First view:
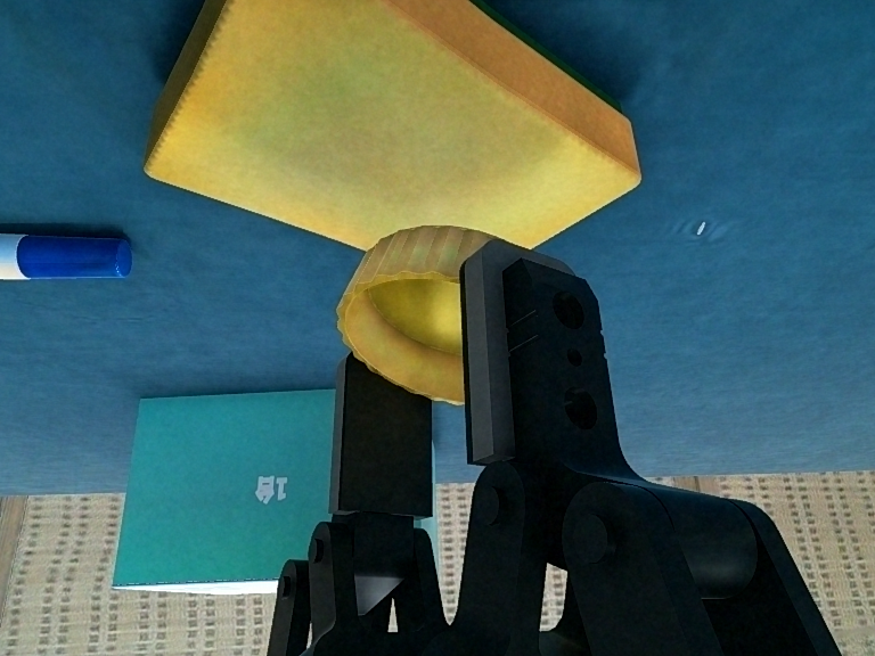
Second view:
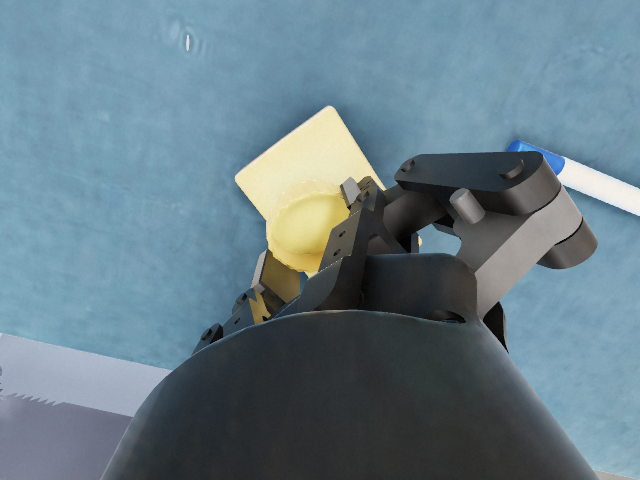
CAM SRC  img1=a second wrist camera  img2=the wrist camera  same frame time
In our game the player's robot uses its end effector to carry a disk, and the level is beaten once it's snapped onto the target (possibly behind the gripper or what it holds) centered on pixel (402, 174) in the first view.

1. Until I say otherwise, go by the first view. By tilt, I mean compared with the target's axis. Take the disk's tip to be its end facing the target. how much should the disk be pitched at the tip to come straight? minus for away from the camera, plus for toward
+11°

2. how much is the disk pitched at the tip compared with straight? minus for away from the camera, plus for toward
-11°

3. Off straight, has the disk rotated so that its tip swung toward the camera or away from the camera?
Away from the camera

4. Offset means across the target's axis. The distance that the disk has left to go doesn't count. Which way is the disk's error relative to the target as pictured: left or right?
Right

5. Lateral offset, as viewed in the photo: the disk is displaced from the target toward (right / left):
Right

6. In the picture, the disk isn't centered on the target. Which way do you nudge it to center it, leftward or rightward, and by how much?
Leftward, 12.2 mm

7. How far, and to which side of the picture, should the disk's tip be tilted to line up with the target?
15° to the left

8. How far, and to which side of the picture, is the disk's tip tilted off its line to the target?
15° to the right

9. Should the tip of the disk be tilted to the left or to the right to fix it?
The tip should be tilted to the left.

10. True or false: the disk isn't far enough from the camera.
False

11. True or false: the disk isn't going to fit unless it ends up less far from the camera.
True
